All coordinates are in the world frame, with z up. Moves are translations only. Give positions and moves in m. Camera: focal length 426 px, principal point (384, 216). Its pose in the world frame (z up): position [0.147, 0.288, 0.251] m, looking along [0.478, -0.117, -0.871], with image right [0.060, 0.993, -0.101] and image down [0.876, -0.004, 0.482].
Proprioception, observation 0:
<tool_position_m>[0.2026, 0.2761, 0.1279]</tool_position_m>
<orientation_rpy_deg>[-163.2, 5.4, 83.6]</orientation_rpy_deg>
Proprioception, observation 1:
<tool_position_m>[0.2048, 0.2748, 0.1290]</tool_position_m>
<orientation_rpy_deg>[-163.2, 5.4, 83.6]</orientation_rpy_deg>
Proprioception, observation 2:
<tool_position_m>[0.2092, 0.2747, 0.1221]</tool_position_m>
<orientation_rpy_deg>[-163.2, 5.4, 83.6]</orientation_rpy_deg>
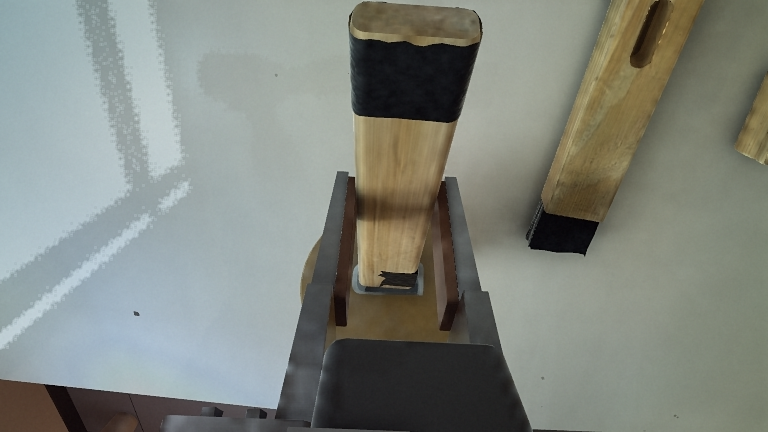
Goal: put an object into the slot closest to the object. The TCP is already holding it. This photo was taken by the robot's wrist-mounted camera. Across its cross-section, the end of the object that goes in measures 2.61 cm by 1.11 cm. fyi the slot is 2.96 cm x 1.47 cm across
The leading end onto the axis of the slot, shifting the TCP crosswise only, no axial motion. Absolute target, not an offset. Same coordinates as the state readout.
[0.2084, 0.2749, 0.1207]

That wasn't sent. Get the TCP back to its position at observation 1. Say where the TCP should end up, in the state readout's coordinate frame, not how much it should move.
[0.2048, 0.2748, 0.1290]
